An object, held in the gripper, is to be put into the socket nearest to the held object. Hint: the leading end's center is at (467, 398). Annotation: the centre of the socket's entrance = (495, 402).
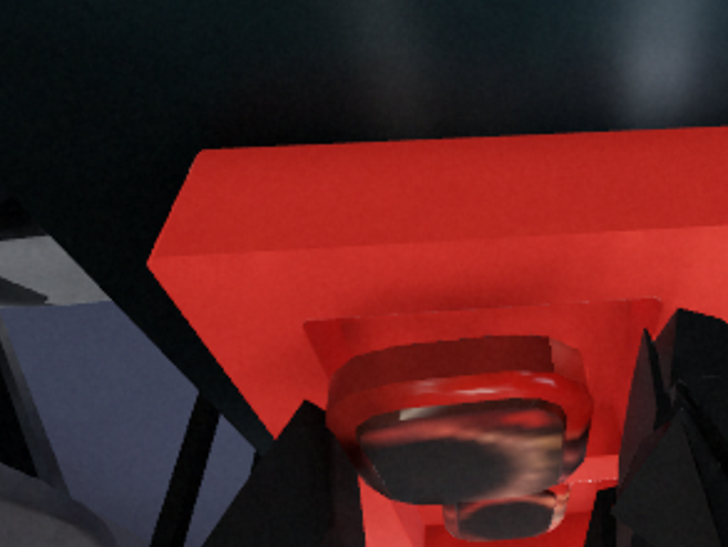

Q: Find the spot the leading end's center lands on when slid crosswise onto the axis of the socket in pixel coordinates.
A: (499, 449)

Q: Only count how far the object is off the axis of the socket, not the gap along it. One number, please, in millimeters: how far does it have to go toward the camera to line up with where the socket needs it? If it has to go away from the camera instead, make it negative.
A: -16.8 mm

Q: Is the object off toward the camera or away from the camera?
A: toward the camera

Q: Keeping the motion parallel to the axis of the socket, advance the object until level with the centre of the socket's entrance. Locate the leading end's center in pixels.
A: (465, 348)

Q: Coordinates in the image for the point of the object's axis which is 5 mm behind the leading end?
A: (468, 432)

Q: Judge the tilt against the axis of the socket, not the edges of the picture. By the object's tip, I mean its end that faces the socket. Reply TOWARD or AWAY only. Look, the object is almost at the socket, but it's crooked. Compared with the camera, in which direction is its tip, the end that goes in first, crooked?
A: TOWARD

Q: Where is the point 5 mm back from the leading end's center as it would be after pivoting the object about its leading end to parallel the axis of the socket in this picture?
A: (468, 430)

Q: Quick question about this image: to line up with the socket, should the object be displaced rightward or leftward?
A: It should be displaced rightward.

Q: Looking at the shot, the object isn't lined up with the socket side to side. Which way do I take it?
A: Right

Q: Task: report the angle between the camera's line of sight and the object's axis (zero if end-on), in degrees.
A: 64

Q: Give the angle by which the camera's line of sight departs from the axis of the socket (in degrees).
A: 60

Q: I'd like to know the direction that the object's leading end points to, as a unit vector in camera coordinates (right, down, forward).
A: [-0.10, -0.79, 0.61]

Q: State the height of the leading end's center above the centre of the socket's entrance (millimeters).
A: 8.6
